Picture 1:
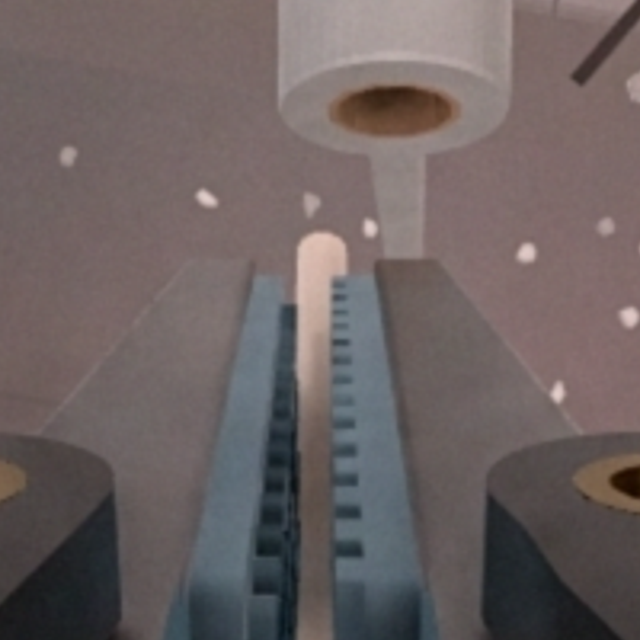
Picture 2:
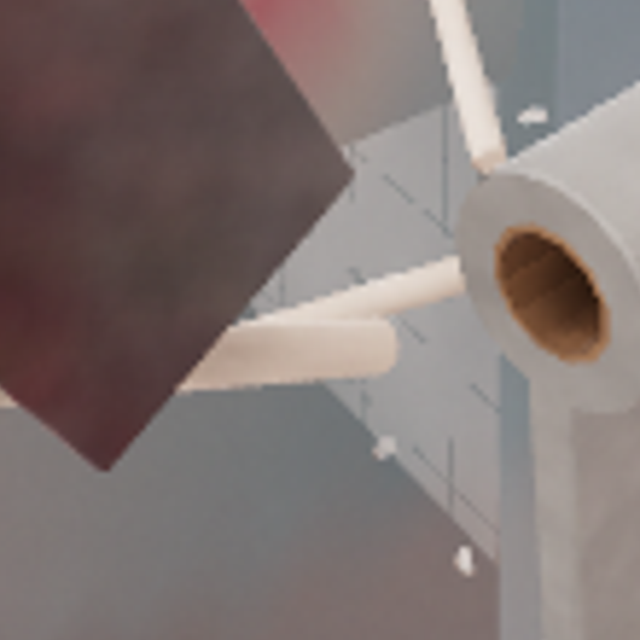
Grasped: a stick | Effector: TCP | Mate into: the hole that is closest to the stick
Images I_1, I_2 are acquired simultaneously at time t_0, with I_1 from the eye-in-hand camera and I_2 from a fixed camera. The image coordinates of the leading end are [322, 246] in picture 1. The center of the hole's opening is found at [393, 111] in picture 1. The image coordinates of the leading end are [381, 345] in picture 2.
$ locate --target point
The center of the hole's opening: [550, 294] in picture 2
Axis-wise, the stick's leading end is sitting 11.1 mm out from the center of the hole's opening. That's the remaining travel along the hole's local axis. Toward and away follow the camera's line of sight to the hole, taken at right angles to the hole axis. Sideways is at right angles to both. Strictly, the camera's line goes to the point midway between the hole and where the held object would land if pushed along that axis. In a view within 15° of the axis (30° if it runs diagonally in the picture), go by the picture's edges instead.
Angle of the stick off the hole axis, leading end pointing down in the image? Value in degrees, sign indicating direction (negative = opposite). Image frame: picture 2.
18
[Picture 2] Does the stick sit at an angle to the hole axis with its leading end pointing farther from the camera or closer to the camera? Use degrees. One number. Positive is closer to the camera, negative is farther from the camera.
-22
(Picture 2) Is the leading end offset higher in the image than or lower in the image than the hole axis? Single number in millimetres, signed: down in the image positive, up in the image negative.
-3.4
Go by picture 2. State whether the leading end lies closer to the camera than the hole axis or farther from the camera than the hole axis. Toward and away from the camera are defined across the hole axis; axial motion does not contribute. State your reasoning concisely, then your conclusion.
Picture 2: leading end at [381, 345], hole at [550, 294]
Picture 1: leading end at [322, 246], hole at [393, 111]
Let g be the gap along the axis, d the offset away from picture 2's camera, and s the offset downward in picture 2
s ≈ -3.4 mm
In picture 2 it looks 12.1 mm out along the axis: 0.82 g + 0.57 d + 0.01 s = 12.1
In picture 1 it looks -6.1 mm across the axis (right is positive): -0.67 d + 0.75 s = -6.1
Solving: g = 11.1 mm, d = 5.3 mm
Answer: farther
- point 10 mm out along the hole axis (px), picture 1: [393, 226]
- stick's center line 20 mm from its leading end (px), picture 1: [318, 424]
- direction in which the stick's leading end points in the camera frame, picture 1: [0.01, -0.86, 0.51]
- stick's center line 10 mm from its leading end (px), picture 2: [285, 352]
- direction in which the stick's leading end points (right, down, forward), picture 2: [0.74, -0.01, 0.67]
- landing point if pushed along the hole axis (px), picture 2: [490, 278]
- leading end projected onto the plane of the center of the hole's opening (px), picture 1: [323, 120]
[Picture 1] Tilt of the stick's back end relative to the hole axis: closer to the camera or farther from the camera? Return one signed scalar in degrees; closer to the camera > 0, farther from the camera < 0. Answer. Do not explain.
28
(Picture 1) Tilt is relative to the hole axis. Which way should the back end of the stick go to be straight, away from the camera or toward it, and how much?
Away from the camera, 28 degrees.
